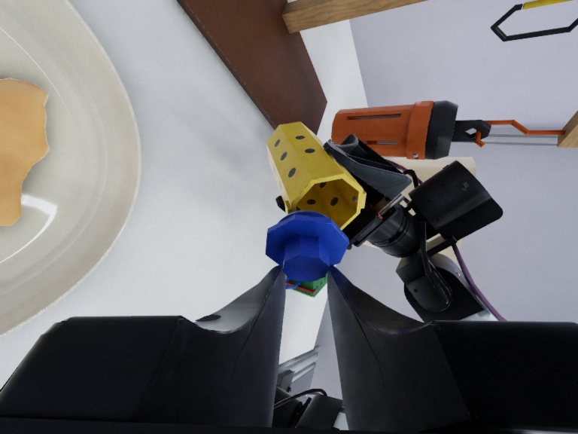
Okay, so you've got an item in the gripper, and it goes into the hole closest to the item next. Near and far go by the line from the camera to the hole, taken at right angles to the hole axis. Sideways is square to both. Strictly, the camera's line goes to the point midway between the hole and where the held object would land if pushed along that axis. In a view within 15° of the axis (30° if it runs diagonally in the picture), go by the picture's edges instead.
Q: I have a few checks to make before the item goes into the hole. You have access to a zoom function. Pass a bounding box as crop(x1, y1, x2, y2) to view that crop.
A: crop(210, 170, 410, 370)
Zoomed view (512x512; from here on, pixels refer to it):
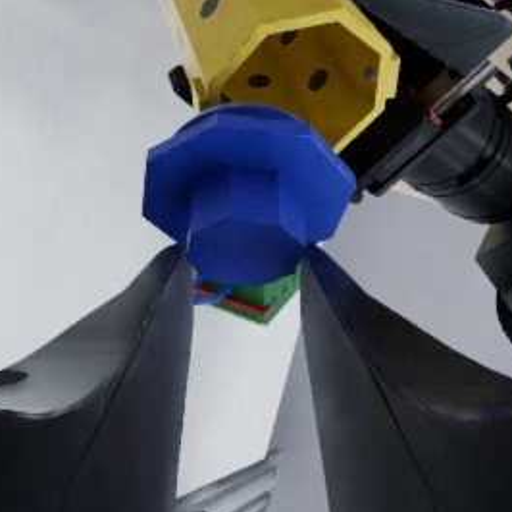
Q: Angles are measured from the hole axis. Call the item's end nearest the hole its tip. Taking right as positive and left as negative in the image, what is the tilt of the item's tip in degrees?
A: 16°
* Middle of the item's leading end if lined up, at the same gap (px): [309, 113]
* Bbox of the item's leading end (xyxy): [170, 98, 318, 200]
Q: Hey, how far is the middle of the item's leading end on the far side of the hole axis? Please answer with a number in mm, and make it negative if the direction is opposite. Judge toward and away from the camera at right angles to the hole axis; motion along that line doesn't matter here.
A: 2
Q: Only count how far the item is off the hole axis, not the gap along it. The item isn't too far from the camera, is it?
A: Yes, it is.
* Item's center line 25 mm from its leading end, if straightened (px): [276, 229]
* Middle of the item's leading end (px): [244, 153]
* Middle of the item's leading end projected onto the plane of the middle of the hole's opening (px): [238, 138]
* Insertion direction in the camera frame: [-0.22, -0.60, 0.77]
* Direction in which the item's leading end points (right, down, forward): [0.05, -0.69, 0.72]
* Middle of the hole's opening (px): [300, 99]
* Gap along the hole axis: 6 mm
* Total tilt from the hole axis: 16°
